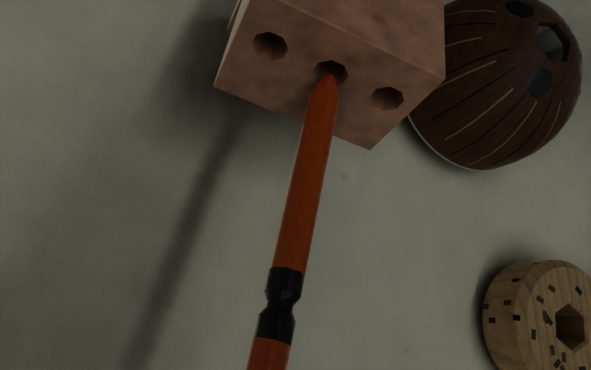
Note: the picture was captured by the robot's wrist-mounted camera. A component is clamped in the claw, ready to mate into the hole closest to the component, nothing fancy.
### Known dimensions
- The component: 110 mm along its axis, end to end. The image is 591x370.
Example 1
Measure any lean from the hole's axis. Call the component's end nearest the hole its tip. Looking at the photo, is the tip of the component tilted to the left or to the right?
To the right.
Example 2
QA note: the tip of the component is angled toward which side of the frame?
Right
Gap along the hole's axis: 0.4 mm
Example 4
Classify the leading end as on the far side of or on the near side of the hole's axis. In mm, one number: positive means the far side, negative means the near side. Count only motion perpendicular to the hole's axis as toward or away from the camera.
0.7
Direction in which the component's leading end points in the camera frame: [0.20, -0.88, 0.44]
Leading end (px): (328, 76)
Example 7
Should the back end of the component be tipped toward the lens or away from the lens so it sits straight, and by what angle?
Toward the lens, 6°
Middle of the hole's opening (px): (330, 73)
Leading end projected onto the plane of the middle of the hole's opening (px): (329, 75)
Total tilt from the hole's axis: 6°
